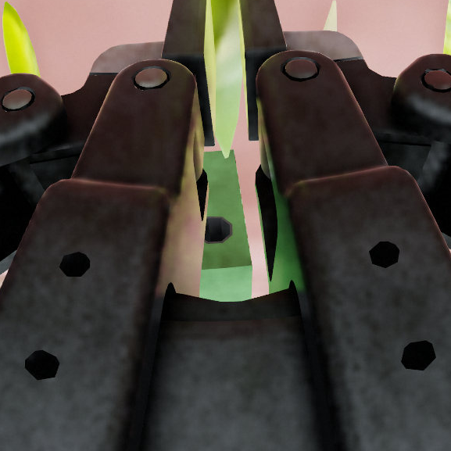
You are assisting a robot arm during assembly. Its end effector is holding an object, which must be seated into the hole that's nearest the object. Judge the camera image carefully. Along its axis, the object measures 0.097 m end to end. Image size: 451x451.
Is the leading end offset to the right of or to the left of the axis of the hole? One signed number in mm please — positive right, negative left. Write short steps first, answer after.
Leading end at [226, 157], hole at [213, 229]
Gap along the axis ≈ 35.5 mm
Pushed straight in, it lands at [229, 226]
Its miss has a component of 16.1 px right
Scale that way ≈ 2.89 px/mm
Offset = 16.1 / 2.89 = 5.6 mm
Final answer: 5.6
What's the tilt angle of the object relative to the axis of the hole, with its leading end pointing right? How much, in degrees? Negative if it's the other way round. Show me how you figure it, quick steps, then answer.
Leading end at [226, 157]
30 mm back along its center line: [223, 76]
If it were straight, that would be at [221, 74]
The difference has a component of 1.6 px right
At about 3.89 px/mm, that's 1.6 / 3.89 = 0.4 mm
Its rear end leans asin(0.4 / 30) = 1° that way, so its leading end points left
Final answer: -1
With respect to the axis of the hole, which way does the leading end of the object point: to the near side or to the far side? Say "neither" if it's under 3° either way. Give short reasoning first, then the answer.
If it were straight, the object would be seen about 46° from end-on
It's seen about 45° from end-on
Its rear end leans 46 - 45 = 1° to the near side, so its leading end points to the far side
Final answer: neither
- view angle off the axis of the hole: 36°
